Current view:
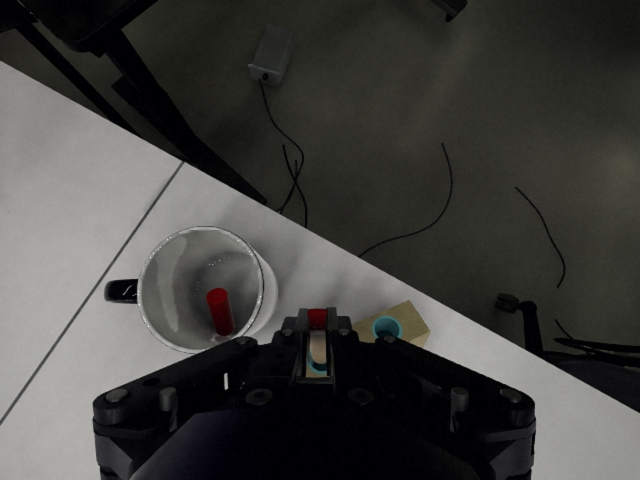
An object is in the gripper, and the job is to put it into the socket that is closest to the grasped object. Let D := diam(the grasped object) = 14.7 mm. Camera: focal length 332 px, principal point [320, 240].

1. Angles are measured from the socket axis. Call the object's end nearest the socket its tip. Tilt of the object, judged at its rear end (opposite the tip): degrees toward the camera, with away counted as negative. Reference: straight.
9°
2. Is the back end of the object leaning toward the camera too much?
Yes
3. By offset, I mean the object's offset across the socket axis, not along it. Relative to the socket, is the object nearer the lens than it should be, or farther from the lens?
Farther
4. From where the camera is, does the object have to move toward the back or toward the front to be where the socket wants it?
front
